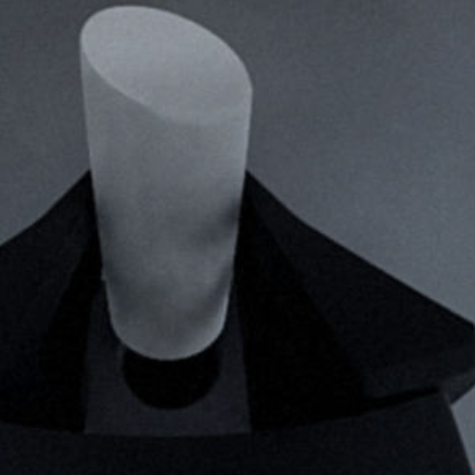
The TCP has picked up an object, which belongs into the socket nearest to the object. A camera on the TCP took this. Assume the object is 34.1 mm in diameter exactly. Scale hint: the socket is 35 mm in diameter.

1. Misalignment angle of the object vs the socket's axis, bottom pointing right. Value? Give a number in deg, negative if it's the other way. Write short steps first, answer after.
Bottom at (167, 314)
50 mm back along its center line: (168, 190)
If it were straight, that would be at (166, 264)
The difference has a component of 2.8 px right
At about 4.64 px/mm, that's 2.8 / 4.64 = 0.6 mm
Its rear end leans asin(0.6 / 50) = 1° that way, so its bottom points left
Final answer: -1
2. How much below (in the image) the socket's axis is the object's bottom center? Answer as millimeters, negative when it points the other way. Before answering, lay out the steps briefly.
Bottom at (167, 314), socket at (169, 359)
Gap along the axis ≈ 19.2 mm
Pushed straight in, it lands at (168, 326)
Its miss has a component of 33.7 px toward the top of the picture
Scale that way ≈ 2.76 px/mm
Offset = 33.7 / 2.76 = 12.2 mm
Final answer: -12.2
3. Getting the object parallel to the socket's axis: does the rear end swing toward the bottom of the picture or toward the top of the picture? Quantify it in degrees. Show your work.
Bottom at (167, 314)
50 mm back along its center line: (168, 190)
If it were straight, that would be at (166, 264)
The difference has a component of 81.1 px toward the top of the picture
At about 4.14 px/mm, that's 81.1 / 4.14 = 19.6 mm
Its rear end leans asin(19.6 / 50) = 23° that way, so its bottom points toward the bottom of the picture
Final answer: down, 23°
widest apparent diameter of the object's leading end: 113 px
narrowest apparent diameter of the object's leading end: 87 px
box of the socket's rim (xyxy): [116, 311, 222, 408]
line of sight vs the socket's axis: 6°
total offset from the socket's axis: 12.2 mm
